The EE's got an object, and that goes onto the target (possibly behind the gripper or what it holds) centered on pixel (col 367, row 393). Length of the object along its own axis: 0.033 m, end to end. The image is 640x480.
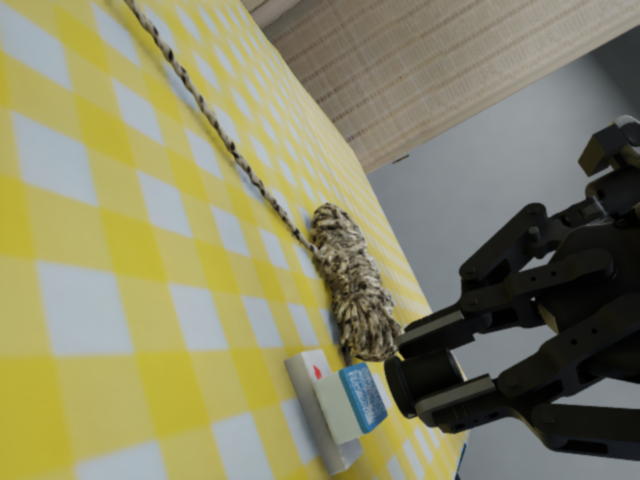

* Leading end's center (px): (396, 388)

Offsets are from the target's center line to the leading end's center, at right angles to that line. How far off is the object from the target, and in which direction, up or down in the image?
3 mm down
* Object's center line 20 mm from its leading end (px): (432, 375)
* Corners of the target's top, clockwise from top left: (343, 367), (365, 360), (389, 415), (370, 433)
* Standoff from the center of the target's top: 13 mm
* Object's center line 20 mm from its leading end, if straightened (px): (431, 374)

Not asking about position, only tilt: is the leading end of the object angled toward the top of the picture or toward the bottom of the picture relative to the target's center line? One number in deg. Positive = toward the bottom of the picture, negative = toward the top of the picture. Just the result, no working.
-2

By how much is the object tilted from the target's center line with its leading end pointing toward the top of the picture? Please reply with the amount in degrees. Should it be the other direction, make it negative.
2
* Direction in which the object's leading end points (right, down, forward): [-0.88, 0.42, 0.23]
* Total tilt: 2 deg
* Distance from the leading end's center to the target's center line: 6 mm
